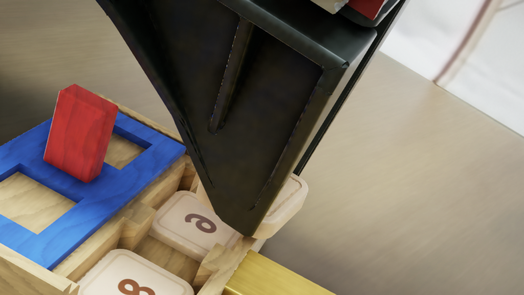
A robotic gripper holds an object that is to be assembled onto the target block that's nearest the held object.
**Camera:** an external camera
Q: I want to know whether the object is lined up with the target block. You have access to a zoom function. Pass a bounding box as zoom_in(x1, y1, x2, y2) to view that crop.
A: zoom_in(70, 15, 350, 295)
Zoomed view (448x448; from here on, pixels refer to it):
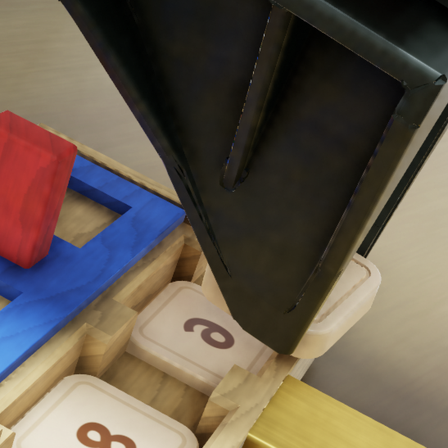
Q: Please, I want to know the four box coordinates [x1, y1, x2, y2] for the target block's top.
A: [115, 272, 293, 401]
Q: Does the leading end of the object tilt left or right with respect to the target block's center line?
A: right
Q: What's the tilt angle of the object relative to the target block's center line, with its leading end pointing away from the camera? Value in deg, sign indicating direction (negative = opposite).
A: 8
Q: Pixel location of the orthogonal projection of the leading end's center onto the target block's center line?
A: (231, 275)
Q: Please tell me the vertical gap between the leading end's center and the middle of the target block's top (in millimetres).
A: 15 mm
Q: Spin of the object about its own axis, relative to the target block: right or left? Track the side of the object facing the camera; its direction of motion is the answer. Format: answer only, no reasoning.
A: left
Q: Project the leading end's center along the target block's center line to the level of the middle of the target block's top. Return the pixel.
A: (264, 351)
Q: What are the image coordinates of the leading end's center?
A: (287, 295)
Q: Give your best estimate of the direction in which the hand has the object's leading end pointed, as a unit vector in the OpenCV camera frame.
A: [-0.25, 0.77, 0.59]
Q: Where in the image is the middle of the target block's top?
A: (209, 332)
